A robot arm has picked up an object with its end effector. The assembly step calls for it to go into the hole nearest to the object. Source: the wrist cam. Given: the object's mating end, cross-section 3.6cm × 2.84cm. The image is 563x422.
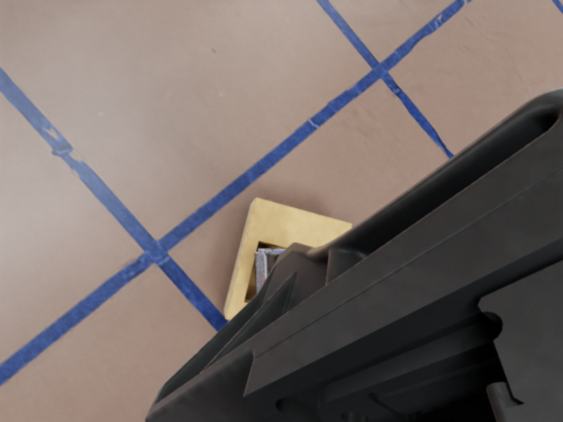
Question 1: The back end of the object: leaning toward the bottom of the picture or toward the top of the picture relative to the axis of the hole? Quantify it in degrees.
2 degrees down
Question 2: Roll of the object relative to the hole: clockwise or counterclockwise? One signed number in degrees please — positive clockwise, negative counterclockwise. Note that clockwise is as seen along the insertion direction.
-16
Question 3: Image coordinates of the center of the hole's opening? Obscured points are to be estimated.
[275, 276]
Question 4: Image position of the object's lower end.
[277, 276]
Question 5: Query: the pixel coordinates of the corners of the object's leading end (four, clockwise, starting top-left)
[254, 249], [296, 247], [299, 301], [256, 306]
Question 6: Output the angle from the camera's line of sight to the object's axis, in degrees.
20
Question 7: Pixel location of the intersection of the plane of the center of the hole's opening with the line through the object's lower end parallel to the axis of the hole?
[275, 275]
